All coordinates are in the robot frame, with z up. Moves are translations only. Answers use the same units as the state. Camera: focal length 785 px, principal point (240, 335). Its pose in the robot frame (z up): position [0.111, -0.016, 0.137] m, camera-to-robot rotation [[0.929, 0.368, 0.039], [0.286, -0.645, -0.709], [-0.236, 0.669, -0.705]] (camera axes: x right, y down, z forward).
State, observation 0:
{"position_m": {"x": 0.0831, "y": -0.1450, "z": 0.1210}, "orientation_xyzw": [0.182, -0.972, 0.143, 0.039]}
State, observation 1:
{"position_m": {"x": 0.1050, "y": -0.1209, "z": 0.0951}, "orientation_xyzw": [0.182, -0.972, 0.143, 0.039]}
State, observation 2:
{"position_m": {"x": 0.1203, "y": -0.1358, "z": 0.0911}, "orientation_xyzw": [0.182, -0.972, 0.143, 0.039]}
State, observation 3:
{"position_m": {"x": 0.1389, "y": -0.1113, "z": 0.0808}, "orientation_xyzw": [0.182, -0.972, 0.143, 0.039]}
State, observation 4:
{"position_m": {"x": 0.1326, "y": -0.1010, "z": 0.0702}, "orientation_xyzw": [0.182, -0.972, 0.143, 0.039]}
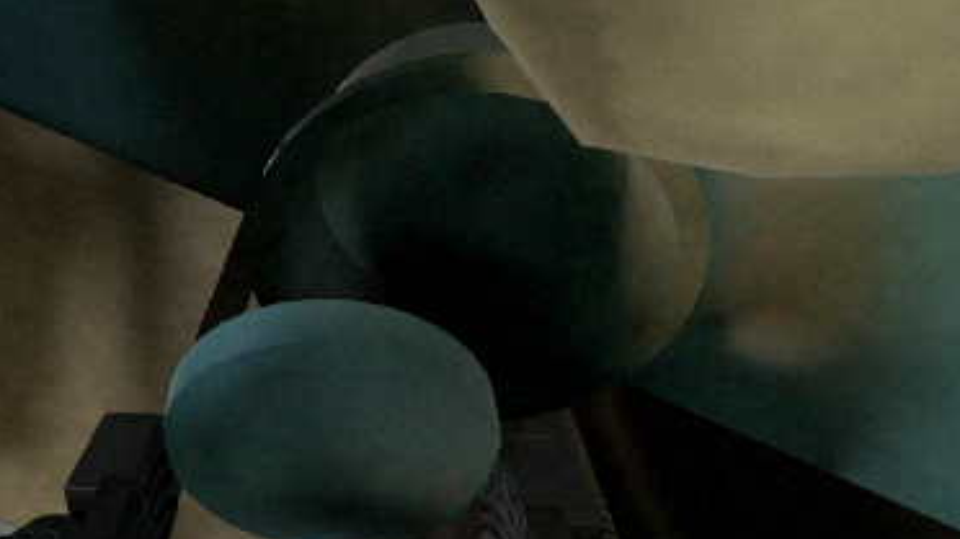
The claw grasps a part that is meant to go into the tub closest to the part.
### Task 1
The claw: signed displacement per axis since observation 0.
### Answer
{"x": 0.0495, "y": 0.0440, "z": -0.0508}
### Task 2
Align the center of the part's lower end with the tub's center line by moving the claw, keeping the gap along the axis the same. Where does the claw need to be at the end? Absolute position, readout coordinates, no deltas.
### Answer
{"x": 0.1478, "y": -0.0956, "z": 0.0702}
